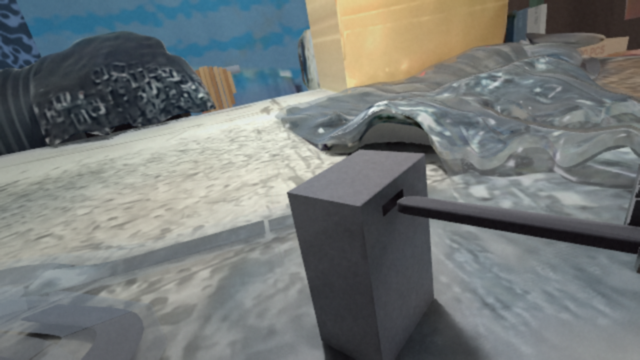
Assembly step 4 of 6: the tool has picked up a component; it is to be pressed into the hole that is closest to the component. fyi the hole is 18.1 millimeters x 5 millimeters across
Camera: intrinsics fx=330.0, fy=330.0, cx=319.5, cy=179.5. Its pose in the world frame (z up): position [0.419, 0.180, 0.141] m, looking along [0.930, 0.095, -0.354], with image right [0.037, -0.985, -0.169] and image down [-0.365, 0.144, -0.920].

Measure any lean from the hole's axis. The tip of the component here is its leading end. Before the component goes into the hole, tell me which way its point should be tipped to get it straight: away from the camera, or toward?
Away

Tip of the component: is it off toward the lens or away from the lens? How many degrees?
Toward the lens, 5°

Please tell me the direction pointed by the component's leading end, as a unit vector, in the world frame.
[0.54, 0.84, 0.04]

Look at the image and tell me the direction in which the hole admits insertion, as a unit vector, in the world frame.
[0.61, 0.79, 0.00]

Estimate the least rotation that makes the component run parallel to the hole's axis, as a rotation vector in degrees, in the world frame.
[-2, 1, -5]

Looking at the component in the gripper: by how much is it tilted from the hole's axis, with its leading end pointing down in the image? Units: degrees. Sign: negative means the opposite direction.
1

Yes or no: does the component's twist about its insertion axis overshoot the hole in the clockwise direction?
Yes

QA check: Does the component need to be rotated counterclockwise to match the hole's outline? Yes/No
Yes

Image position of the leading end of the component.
[400, 202]

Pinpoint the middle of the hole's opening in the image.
[393, 202]

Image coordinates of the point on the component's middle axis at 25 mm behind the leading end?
[464, 213]

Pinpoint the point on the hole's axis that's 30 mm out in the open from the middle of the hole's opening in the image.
[468, 214]

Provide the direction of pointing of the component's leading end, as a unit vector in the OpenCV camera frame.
[-0.81, -0.11, 0.57]

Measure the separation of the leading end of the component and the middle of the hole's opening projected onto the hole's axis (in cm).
0.3 cm

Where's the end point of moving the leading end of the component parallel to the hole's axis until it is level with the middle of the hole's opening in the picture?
[393, 201]

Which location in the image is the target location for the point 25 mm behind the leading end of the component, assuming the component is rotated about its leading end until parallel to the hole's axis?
[463, 213]
